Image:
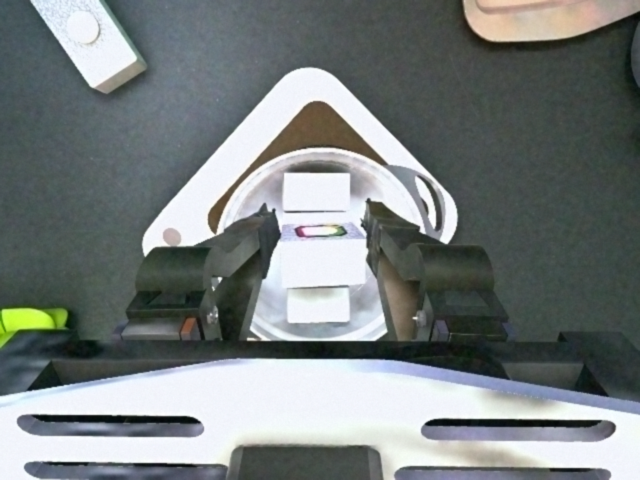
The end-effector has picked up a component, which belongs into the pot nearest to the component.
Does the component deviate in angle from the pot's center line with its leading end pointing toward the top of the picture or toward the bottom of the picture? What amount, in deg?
up, 5°
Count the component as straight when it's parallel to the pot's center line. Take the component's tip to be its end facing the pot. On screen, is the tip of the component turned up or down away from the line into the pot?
up
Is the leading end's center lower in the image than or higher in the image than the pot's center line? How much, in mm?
higher, 8 mm
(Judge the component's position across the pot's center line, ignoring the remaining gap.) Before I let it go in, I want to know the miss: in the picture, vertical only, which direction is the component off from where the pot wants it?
Up
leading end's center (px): (318, 242)
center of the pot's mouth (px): (322, 255)
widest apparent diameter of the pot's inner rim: 205 px
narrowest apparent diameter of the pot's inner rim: 200 px
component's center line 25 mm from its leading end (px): (322, 256)
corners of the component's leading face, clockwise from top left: (282, 224), (352, 221), (352, 260), (283, 263)
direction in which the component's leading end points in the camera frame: [-0.09, -0.24, 0.97]
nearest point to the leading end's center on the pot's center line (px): (323, 257)
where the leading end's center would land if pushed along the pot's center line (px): (317, 241)
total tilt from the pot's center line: 5°
